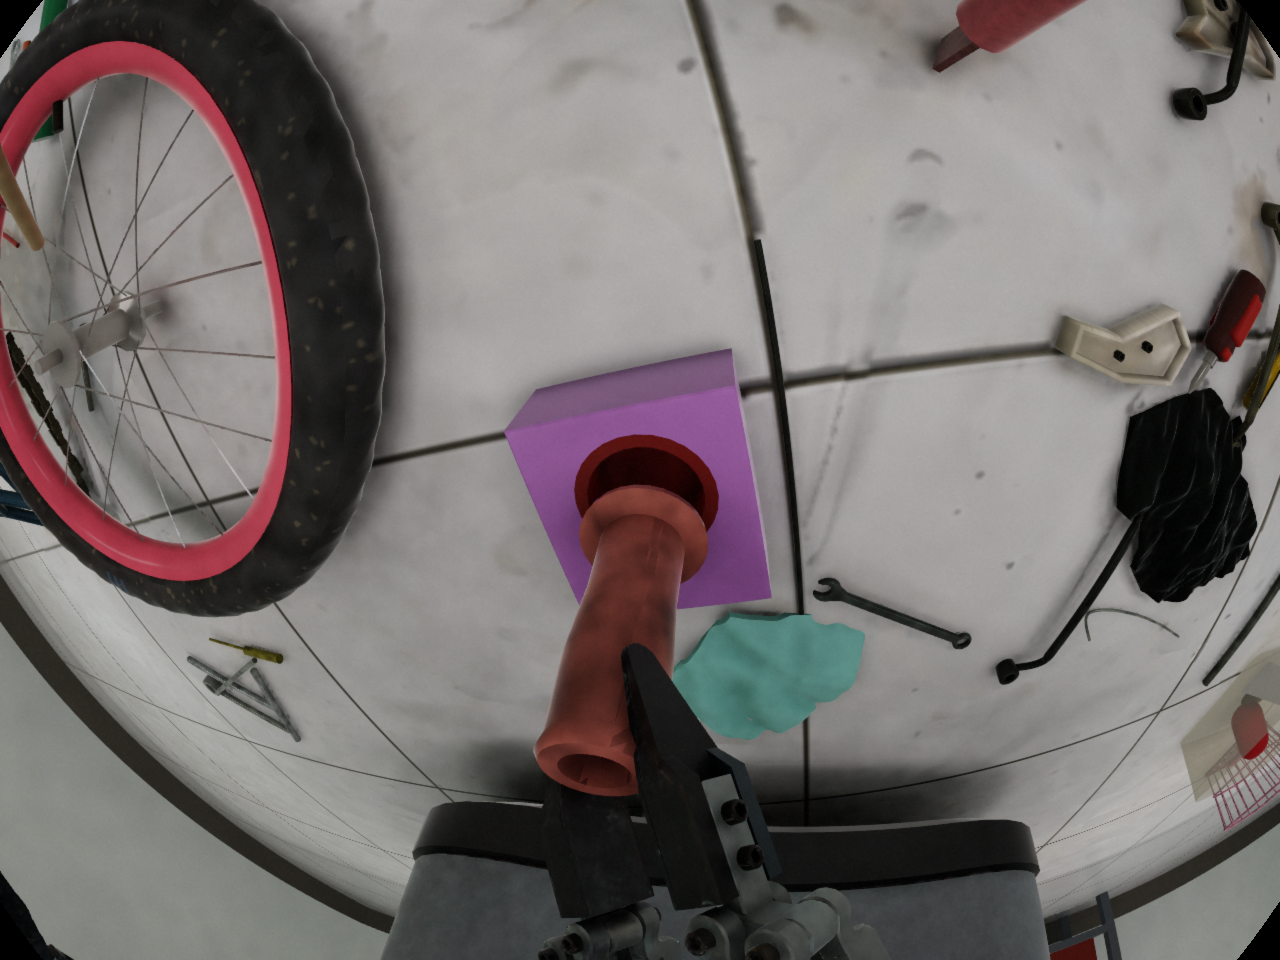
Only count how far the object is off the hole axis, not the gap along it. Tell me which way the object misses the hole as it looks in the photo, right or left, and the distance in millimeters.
Right, 2 millimeters

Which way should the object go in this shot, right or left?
It should go left.
